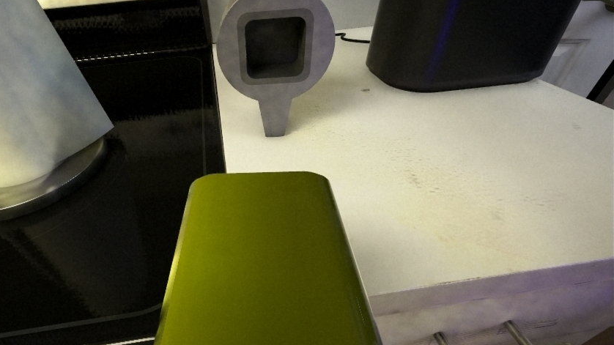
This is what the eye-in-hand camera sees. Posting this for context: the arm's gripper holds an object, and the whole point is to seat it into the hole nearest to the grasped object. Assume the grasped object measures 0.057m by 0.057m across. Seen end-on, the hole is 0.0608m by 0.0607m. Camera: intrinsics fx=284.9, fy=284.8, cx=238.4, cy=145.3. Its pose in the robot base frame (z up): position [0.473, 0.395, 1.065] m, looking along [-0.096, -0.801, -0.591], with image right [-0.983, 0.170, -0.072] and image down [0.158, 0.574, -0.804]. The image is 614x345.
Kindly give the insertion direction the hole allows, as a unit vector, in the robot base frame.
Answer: [-0.19, -0.98, 0.00]
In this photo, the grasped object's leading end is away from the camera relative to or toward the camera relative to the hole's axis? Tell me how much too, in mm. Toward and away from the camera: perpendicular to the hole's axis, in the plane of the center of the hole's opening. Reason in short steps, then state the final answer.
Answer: Leading end at (260, 214), hole at (275, 49)
Gap along the axis ≈ 208.6 mm
Pushed straight in, it lands at (251, 57)
Its miss has a component of 2.9 px away from the camera
Scale that way ≈ 0.95 px/mm
Offset = 2.9 / 0.95 = 3.1 mm
Answer: away, 3.1 mm
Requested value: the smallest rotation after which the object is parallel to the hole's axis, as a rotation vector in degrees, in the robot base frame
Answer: [0, 0, 1]
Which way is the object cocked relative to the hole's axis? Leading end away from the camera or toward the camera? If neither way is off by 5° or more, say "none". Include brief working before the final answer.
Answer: If it were straight, the object would be seen about 50° from end-on
It's seen about 50° from end-on
Its rear end leans 50 - 50 = 0°
Answer: none
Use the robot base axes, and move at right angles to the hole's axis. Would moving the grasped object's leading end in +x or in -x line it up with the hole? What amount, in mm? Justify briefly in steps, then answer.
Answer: Move right ≈ 25.6 mm, along [-0.97, 0.18, 0.13]
Move away from the camera ≈ -3.0 mm, along [-0.13, 0.02, -0.99]
x: 25.6 × -0.97 + -3.0 × -0.13 = -24.4 mm
Answer: -x, 24.4 mm
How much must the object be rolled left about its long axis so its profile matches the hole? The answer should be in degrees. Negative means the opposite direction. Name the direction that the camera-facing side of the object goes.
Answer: 1
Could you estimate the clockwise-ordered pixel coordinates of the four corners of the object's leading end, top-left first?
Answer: (192, 172), (327, 168), (314, 248), (208, 249)
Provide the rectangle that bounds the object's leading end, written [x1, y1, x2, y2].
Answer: [192, 168, 327, 249]
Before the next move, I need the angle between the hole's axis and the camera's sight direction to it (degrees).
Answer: 19°
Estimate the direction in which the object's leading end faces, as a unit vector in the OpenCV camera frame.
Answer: [0.03, -0.60, 0.80]
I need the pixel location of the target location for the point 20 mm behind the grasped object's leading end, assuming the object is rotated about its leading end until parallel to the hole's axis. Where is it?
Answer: (262, 254)
